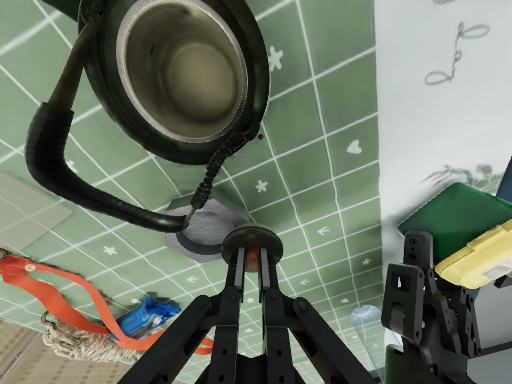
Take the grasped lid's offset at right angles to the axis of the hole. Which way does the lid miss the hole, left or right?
right
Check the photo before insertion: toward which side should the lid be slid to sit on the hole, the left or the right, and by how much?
The left, 47 mm
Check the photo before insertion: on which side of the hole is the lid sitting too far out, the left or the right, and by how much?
The right, 47 mm
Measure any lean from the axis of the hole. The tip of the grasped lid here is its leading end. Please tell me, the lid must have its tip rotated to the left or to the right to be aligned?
To the left.
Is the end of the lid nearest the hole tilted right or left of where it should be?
right
